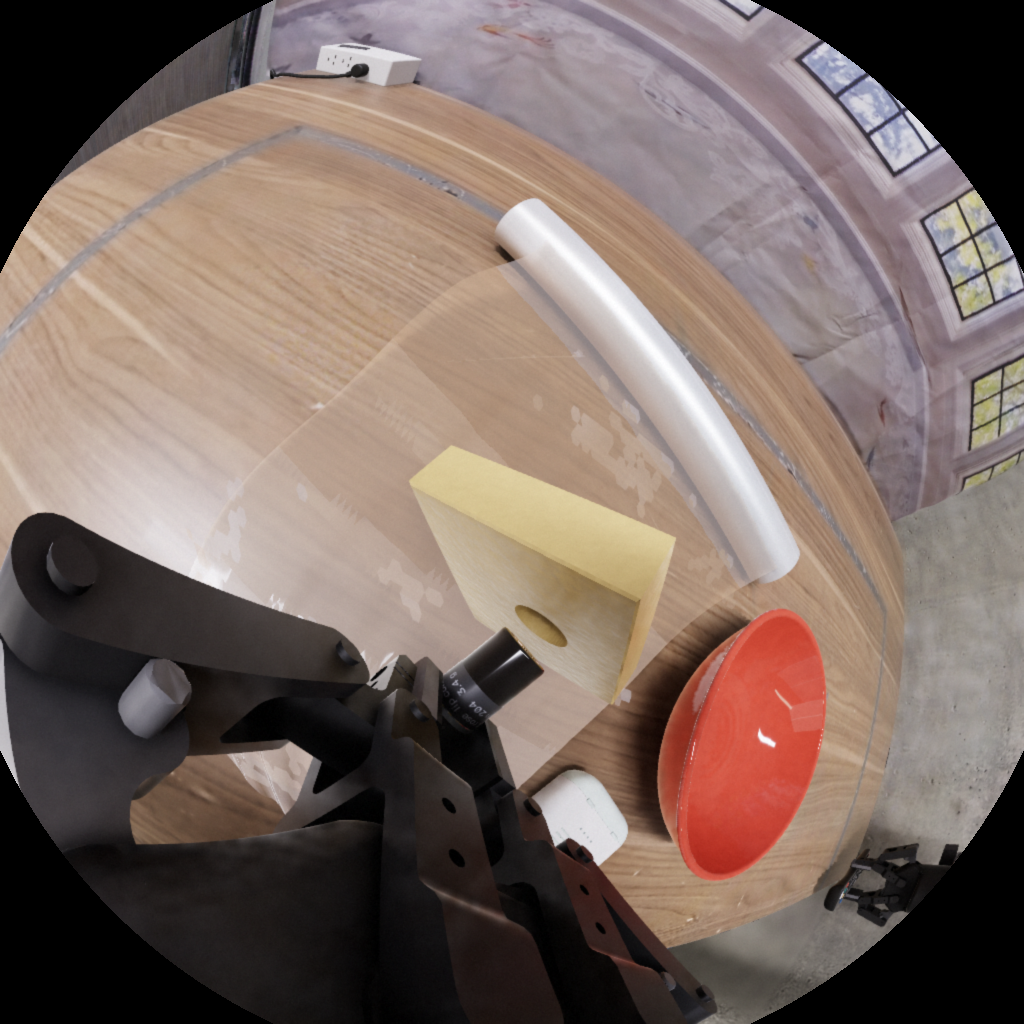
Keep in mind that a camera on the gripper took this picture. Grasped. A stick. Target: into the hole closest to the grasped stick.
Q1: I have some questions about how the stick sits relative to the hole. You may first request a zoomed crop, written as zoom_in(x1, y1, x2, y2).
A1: zoom_in(410, 550, 640, 780)
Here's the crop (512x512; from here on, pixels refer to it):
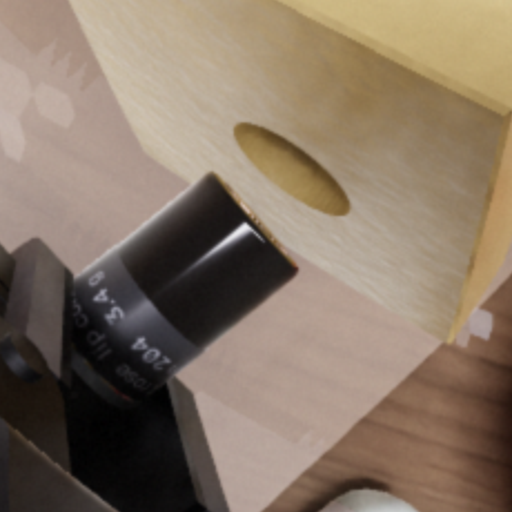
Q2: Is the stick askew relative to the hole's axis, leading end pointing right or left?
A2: Right
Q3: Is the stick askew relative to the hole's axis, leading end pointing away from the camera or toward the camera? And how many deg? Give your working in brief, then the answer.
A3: If it were straight, the stick would be seen about 76° from end-on
It's seen about 92° from end-on
Its rear end leans 92 - 76 = 16° away from the camera, so its leading end points toward the camera
=> 16° toward
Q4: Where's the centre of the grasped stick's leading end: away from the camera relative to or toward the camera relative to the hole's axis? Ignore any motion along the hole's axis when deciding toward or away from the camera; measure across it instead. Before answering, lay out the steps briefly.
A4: Leading end at [257, 218], hole at [290, 170]
Gap along the axis ≈ 9.6 mm
Pushed straight in, it lands at [301, 164]
Its miss has a component of 11.7 px toward the camera
Scale that way ≈ 2.25 px/mm
Offset = 11.7 / 2.25 = 5.2 mm
=> Toward
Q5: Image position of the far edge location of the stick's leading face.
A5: [261, 219]
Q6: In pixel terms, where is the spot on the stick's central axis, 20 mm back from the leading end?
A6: [140, 313]
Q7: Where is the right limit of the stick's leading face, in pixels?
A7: [303, 269]
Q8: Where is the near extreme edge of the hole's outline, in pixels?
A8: [305, 152]
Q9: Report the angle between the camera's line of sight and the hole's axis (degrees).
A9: 72
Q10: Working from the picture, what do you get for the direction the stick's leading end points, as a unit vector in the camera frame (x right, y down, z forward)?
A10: [0.76, -0.63, 0.17]
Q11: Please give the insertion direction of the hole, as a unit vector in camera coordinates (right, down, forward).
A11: [0.61, -0.64, 0.46]
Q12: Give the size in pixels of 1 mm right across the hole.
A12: 7.1
